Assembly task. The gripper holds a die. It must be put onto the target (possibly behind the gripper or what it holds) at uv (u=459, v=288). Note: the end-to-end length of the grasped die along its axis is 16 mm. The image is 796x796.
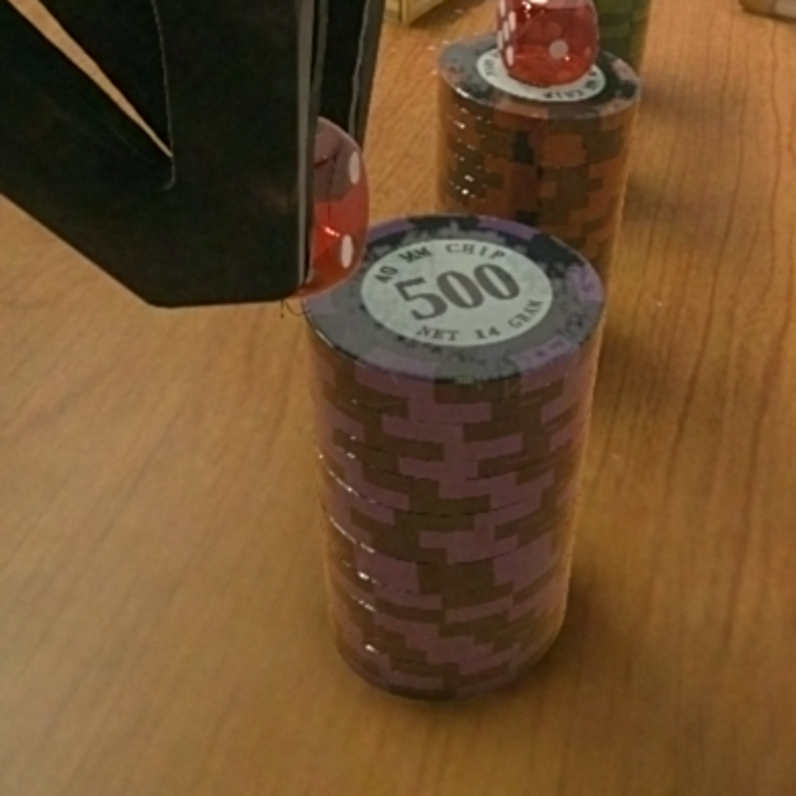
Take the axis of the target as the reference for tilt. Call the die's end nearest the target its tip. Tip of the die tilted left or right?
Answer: Right

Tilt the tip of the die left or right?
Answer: Left

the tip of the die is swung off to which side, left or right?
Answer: right

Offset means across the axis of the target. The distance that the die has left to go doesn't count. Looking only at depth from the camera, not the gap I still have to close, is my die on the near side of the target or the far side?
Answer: It's on the near side.

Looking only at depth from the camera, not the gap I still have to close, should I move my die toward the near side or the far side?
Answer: Toward the far side.

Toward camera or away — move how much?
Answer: 10.4 mm away from the camera.

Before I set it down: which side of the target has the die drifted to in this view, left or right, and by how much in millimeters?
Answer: Left, 19.9 millimeters
